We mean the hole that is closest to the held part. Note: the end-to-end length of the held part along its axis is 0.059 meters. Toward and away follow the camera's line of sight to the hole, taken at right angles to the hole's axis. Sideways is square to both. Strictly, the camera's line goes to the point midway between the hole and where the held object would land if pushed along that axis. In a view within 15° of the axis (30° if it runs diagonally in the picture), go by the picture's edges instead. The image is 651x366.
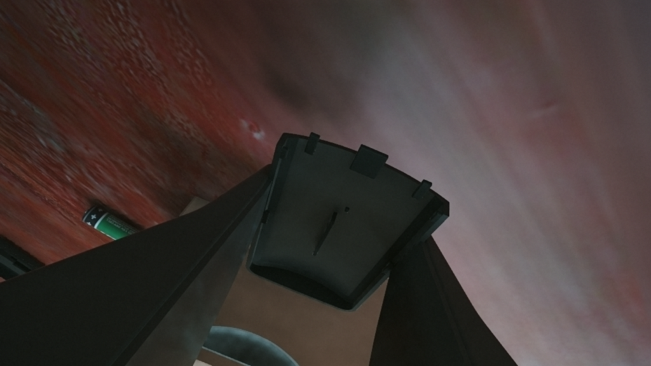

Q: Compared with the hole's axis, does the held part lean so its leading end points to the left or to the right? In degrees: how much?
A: 1° right
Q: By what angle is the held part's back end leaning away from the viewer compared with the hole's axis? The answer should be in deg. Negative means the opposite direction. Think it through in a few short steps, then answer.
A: Leading end at [301, 283]
50 mm back along its center line: [356, 186]
If it were straight, that would be at [367, 170]
The difference has a component of 17.3 px toward the viewer
At about 2.65 px/mm, that's 17.3 / 2.65 = 6.5 mm
Its back end leans asin(6.5 / 50) = 7° that way, so its leading end points away from the viewer
=> -7
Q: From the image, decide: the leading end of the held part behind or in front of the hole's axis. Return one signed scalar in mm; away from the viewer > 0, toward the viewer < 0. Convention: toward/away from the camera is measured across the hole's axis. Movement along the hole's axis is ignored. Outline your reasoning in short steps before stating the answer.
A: Leading end at [301, 283], hole at [250, 349]
Gap along the axis ≈ 37.6 mm
Pushed straight in, it lands at [272, 333]
Its miss has a component of 25.2 px away from the viewer
Scale that way ≈ 2.68 px/mm
Offset = 25.2 / 2.68 = 9.4 mm
=> 9.4
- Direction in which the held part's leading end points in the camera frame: [-0.29, 0.63, 0.73]
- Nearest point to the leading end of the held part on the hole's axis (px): [276, 299]
